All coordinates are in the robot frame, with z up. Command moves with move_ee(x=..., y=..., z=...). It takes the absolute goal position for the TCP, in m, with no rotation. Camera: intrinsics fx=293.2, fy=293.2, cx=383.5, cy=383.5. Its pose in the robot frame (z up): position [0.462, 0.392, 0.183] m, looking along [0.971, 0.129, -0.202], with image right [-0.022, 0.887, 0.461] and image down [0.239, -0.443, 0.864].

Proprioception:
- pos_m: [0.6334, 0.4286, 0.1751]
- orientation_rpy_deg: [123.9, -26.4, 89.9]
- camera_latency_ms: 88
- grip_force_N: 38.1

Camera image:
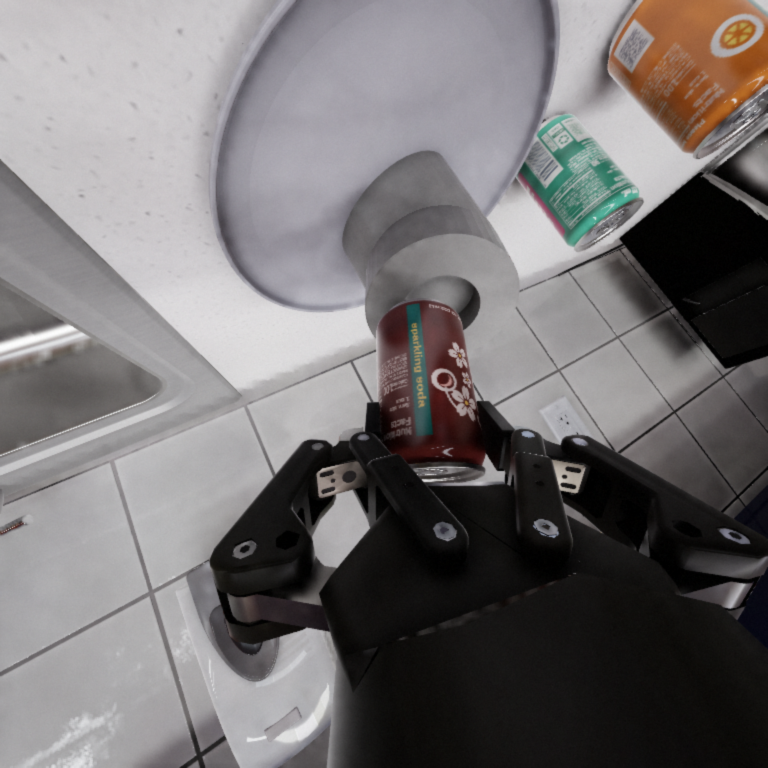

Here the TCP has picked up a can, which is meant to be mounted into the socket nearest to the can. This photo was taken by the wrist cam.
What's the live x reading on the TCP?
0.6334
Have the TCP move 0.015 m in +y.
move_ee(x=0.6334, y=0.4436, z=0.1751)
